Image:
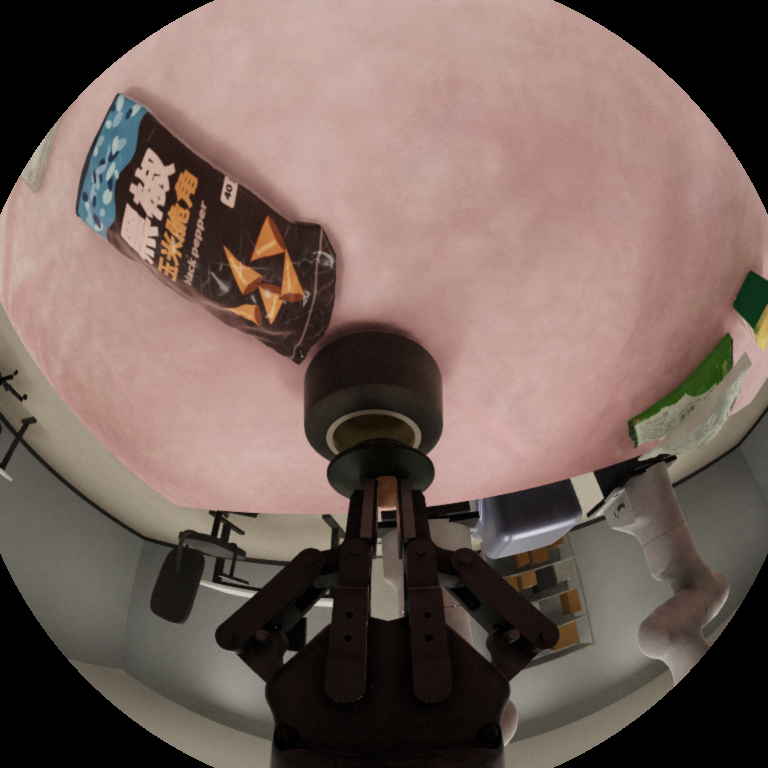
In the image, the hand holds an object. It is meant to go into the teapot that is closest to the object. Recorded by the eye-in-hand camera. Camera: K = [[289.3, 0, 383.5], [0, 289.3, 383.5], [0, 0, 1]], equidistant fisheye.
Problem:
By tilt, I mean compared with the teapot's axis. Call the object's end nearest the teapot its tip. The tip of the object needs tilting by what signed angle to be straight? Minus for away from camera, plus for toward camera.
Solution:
+5°

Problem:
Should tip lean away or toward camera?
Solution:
toward

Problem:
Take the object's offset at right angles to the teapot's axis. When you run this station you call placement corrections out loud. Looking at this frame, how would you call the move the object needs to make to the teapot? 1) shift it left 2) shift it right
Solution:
1

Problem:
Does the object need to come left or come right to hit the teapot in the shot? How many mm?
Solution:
Left, 3.7 mm

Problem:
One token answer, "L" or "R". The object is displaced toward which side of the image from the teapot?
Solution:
R
